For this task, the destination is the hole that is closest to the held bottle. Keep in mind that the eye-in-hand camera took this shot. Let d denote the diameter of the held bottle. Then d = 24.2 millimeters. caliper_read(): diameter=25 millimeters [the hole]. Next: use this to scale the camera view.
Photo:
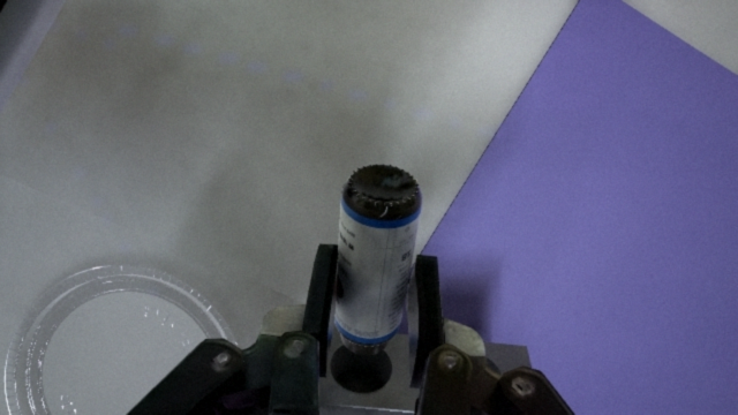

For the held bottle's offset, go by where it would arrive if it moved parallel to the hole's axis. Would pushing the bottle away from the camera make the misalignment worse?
No
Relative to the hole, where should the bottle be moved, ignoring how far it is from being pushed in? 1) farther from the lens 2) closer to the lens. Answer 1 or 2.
1
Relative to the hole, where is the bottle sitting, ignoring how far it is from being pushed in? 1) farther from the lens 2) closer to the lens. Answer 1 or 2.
2
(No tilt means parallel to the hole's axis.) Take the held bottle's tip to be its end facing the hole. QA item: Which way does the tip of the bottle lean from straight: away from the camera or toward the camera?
The tip leans 2° away from the camera.
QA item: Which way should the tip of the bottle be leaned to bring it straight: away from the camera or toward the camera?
The tip should be leaned 2° toward the camera.
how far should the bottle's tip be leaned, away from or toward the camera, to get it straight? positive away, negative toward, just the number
-2°
